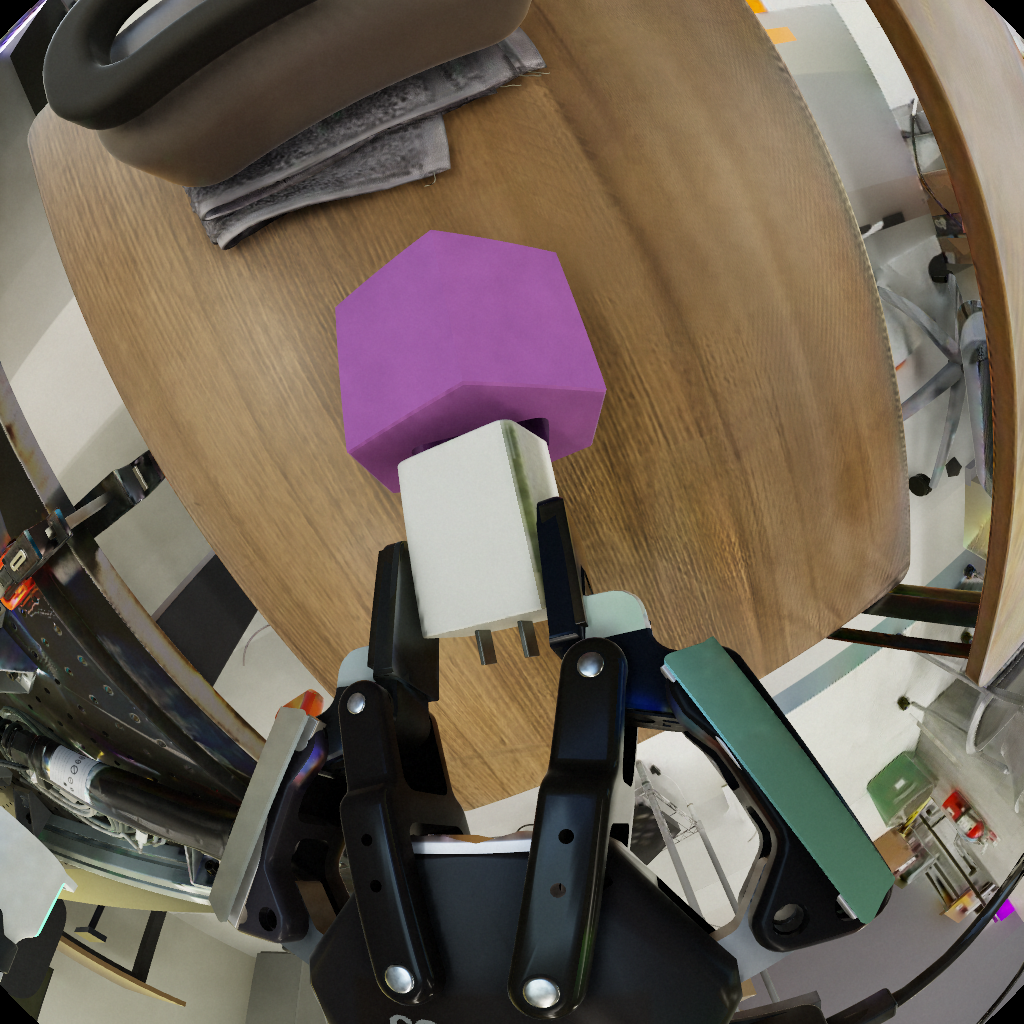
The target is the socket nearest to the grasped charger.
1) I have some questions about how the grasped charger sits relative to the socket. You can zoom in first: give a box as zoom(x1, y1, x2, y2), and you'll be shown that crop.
zoom(190, 270, 670, 750)
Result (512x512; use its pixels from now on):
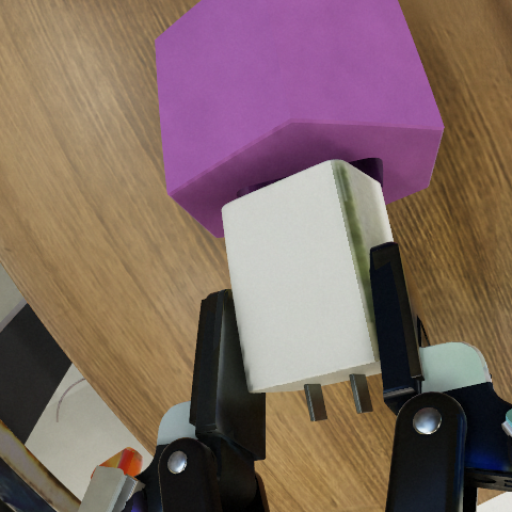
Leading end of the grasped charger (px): (300, 195)
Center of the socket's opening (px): (313, 189)
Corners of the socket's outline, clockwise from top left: (232, 190), (384, 153), (382, 190), (255, 221)
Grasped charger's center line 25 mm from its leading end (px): (315, 285)
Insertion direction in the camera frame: [-0.22, -0.95, 0.23]
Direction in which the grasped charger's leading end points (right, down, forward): [-0.18, -0.92, 0.33]
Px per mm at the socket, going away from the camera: 1.2
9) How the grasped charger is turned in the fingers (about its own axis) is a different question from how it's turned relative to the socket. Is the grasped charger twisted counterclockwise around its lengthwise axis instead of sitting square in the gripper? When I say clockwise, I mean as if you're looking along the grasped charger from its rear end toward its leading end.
Yes
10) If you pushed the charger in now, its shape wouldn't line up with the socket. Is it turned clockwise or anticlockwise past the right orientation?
It's turned anticlockwise past it.
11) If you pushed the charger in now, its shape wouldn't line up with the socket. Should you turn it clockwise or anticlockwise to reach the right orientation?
Turn it clockwise.
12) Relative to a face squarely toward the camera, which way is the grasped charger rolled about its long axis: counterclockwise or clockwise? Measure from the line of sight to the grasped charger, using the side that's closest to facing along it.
Counterclockwise
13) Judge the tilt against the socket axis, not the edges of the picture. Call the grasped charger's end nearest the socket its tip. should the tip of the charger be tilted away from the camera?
no
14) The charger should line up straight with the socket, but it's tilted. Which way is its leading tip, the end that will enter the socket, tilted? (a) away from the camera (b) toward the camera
a
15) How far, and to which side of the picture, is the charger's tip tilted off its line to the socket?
2° to the right
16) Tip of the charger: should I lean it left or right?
Left.
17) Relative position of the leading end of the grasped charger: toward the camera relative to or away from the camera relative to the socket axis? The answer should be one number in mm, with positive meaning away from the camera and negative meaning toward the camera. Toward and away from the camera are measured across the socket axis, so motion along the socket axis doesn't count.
-17.9
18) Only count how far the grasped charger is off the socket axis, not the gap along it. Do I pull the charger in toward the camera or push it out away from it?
Push it out away from the camera, 17.9 mm.
